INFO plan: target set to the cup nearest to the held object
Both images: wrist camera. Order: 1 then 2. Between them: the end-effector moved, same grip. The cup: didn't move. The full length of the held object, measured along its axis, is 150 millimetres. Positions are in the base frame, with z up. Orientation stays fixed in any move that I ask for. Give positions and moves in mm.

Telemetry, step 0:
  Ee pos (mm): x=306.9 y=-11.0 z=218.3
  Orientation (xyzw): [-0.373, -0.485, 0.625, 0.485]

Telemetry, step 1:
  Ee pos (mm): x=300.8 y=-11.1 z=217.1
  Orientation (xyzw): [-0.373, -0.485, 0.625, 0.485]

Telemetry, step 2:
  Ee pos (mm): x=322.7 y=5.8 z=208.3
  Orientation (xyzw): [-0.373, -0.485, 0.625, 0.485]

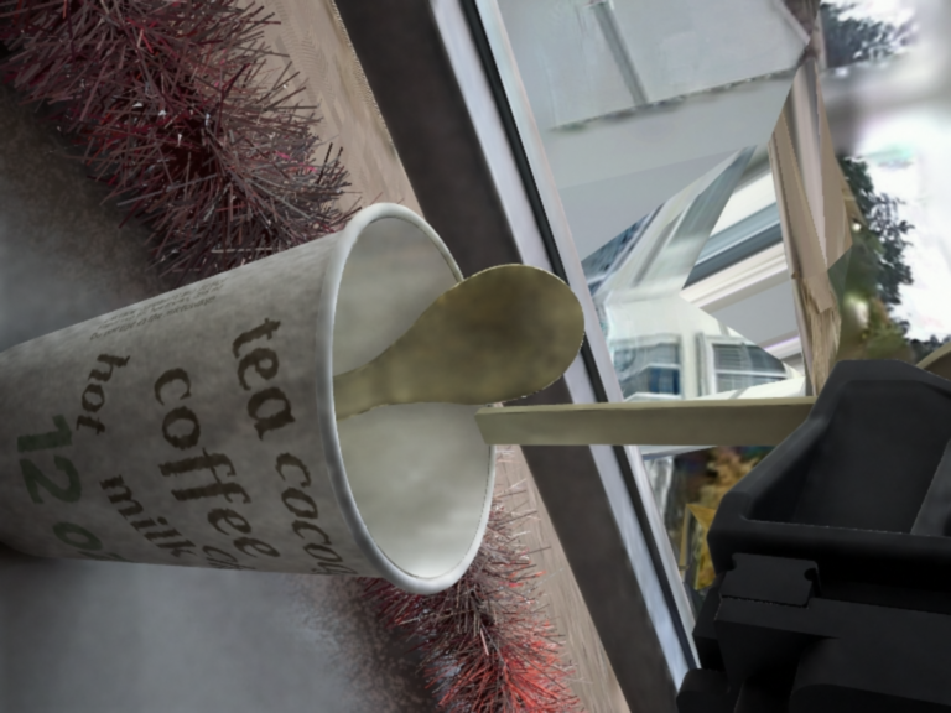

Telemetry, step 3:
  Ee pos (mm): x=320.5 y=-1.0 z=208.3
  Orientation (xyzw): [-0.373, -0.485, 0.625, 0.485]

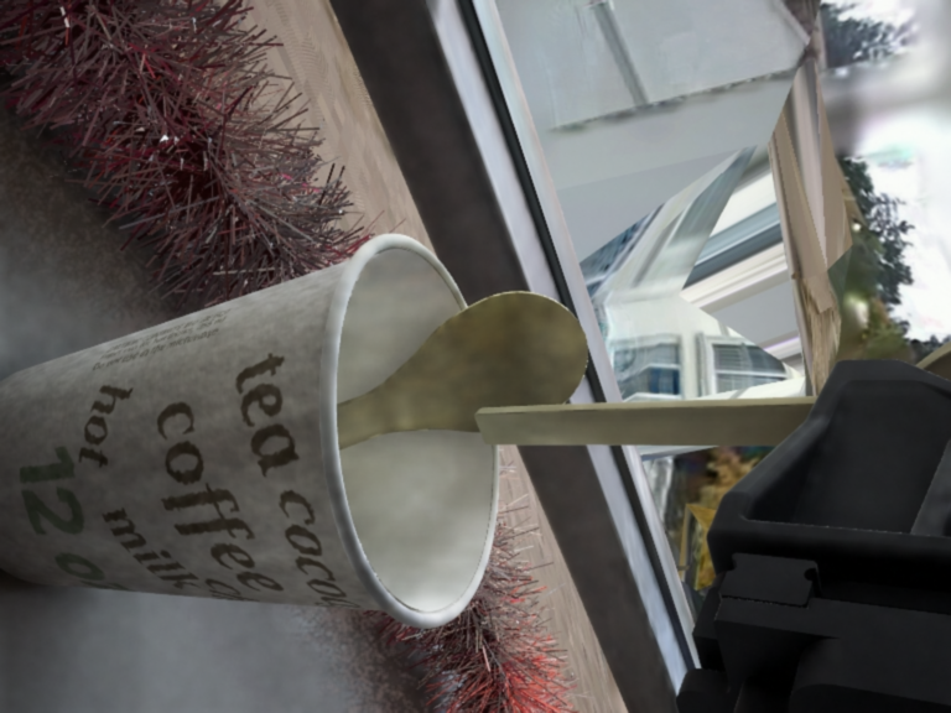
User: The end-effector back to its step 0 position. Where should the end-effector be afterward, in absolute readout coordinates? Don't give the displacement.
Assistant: x=306.9 y=-11.0 z=218.3
